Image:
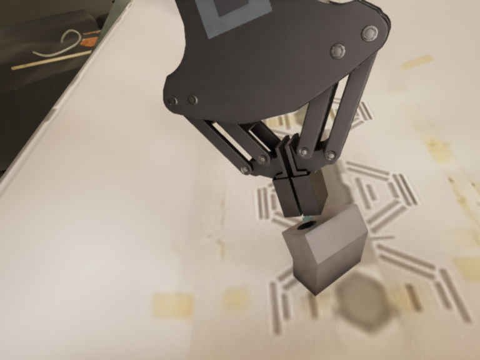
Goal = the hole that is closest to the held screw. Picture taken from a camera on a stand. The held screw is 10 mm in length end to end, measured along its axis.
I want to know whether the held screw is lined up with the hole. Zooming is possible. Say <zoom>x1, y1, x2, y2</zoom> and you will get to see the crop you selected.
<zoom>260, 170, 360, 270</zoom>
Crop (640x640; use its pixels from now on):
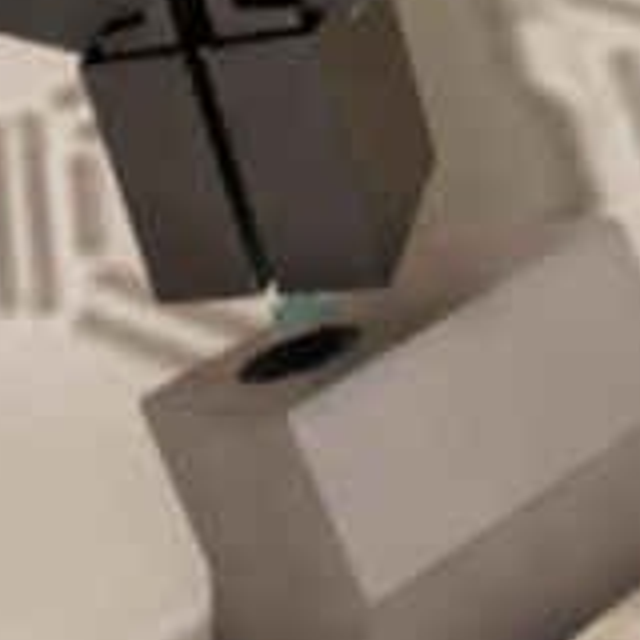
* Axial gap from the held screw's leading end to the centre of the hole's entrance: 0.1 cm

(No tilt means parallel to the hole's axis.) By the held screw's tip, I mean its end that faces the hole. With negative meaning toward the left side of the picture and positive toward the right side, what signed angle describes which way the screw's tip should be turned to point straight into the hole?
+8°

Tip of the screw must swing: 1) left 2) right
2
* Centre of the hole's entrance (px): (299, 353)
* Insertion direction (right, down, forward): [0.40, 0.91, 0.06]
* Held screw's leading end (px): (308, 323)
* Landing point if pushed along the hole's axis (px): (313, 336)
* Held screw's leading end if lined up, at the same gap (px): (293, 339)
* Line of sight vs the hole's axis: 75°
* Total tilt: 8°
